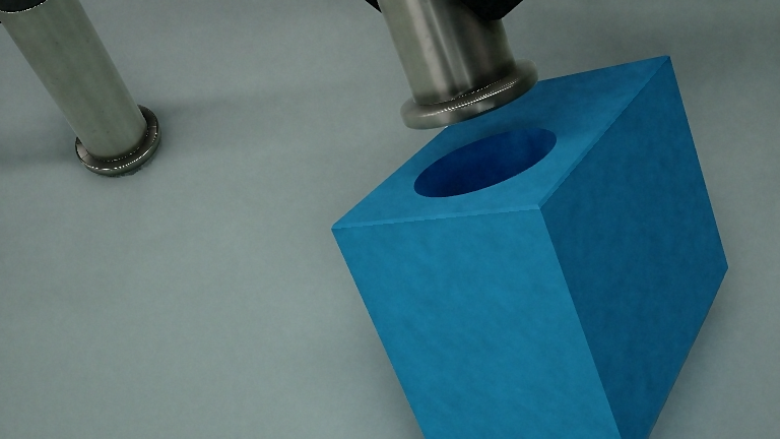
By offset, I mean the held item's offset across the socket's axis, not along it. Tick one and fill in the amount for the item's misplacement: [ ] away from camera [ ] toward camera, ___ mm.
Away from camera, 1.0 mm

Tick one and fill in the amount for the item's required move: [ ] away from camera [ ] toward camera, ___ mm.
Toward camera, 1.0 mm

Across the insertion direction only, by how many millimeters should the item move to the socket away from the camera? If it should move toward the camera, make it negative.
-1.0 mm

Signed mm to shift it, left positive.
1.6 mm

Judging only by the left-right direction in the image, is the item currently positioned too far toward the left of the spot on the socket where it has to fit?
No

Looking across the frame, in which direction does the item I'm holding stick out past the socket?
To the right.
